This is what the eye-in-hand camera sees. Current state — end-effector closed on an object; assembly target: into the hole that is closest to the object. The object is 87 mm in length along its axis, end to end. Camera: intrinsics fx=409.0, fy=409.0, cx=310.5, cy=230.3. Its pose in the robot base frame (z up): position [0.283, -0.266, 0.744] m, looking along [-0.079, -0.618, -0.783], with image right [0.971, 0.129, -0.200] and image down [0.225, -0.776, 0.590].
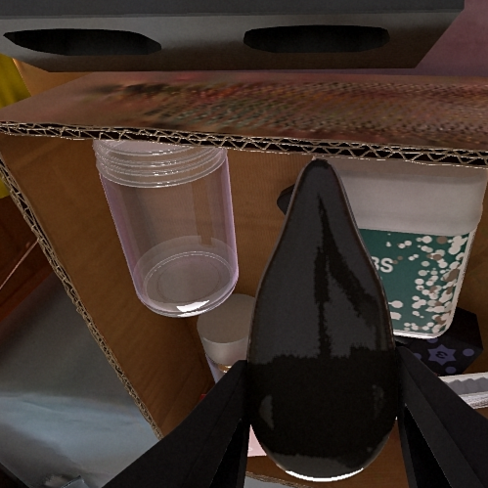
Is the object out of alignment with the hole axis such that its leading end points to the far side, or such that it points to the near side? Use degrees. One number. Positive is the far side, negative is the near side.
11
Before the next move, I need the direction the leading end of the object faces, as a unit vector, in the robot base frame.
[-0.24, 0.73, -0.64]
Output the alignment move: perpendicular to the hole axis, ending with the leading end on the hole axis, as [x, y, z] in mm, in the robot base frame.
[-0.9, -1.3, -1.9]
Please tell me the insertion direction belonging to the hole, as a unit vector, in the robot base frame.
[-0.22, 0.85, -0.49]
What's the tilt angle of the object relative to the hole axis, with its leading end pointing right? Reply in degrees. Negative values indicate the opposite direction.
-1
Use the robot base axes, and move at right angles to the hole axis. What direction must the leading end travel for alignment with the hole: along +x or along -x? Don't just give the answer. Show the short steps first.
Move right ≈ -0.7 mm, along [0.97, 0.14, -0.19]
Move to the far side ≈ 2.3 mm, along [-0.09, -0.51, -0.85]
x: -0.7 × 0.97 + 2.3 × -0.09 = -0.9 mm
Answer: -x
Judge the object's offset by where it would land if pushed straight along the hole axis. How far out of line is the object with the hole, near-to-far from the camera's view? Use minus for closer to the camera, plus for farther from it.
-2.3 mm
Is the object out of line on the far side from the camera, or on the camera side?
On the camera side, 2.3 mm.
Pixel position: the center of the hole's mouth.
(316, 40)
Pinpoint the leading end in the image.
(319, 158)
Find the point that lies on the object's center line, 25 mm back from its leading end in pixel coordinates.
(320, 247)
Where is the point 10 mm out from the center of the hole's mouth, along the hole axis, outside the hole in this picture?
(316, 77)
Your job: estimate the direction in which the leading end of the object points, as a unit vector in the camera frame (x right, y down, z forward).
[-0.01, -1.00, 0.07]
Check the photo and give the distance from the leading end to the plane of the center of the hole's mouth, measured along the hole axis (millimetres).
32.9
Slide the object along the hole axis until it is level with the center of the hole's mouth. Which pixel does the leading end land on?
(318, 37)
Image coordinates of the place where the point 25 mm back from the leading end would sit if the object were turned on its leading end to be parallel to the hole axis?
(319, 245)
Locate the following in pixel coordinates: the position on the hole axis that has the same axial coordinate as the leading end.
(316, 159)
